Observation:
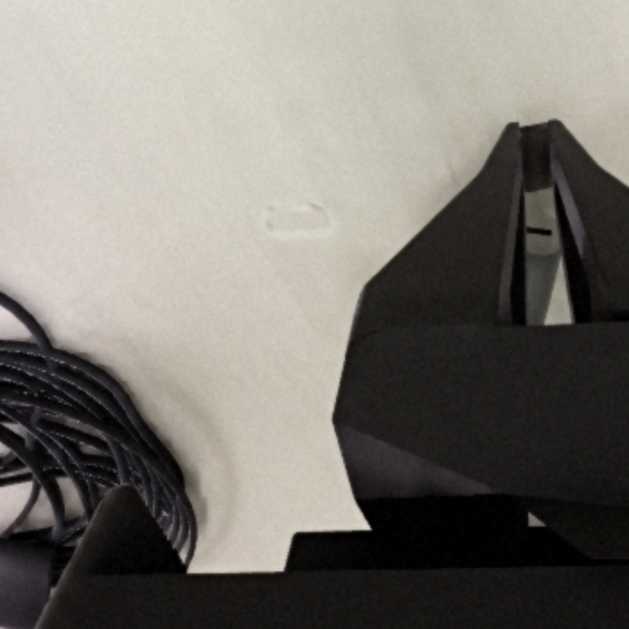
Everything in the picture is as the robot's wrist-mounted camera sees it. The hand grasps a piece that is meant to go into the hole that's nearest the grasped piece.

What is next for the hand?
Tilt the piece's rear end 14 degrees right and 5 degrees away from the camera, pivoting on its leading end. Roll it 9 degrees clockwise, as seen from its rear end. Move the piece 1.6 mm right and 2.8 mm away from the camera. Then guide it straight in.
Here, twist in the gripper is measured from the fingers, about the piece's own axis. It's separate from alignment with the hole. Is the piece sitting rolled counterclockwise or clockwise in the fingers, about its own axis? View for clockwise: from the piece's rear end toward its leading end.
counterclockwise
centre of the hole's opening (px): (535, 230)
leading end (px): (538, 189)
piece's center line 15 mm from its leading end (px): (534, 142)
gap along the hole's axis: 16.0 mm
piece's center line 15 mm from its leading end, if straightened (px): (549, 142)
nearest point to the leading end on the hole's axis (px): (545, 184)
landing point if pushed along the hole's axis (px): (528, 236)
